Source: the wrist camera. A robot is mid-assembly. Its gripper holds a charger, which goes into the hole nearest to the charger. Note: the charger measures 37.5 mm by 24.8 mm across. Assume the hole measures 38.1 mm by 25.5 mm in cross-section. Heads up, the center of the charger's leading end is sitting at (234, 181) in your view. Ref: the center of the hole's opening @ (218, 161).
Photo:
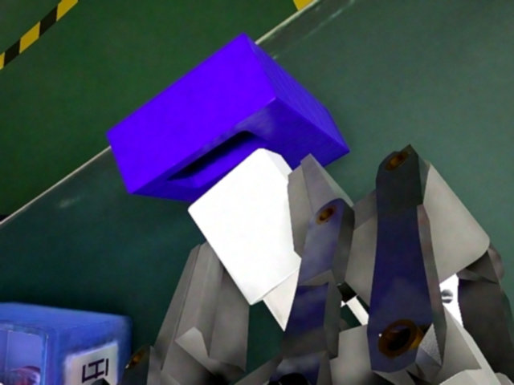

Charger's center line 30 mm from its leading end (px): (279, 244)
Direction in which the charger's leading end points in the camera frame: [-0.56, -0.79, 0.25]
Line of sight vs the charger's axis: 72.8 deg
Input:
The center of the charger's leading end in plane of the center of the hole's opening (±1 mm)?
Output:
No
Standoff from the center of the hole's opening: 0.0092 m
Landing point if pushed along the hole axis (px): (225, 160)
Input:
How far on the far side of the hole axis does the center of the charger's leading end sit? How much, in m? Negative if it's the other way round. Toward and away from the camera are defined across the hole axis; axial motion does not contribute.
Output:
0.0023
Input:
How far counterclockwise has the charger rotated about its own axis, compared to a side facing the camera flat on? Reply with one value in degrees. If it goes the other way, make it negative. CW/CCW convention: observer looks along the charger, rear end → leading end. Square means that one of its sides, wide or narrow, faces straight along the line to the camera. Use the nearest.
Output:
16.9
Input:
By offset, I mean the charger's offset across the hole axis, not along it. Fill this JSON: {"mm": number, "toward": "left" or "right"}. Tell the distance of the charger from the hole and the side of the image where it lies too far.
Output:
{"mm": 2.6, "toward": "right"}
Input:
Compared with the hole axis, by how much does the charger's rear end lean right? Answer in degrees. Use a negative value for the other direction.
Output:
10.3
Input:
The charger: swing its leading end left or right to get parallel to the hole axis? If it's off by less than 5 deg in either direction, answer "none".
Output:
Right
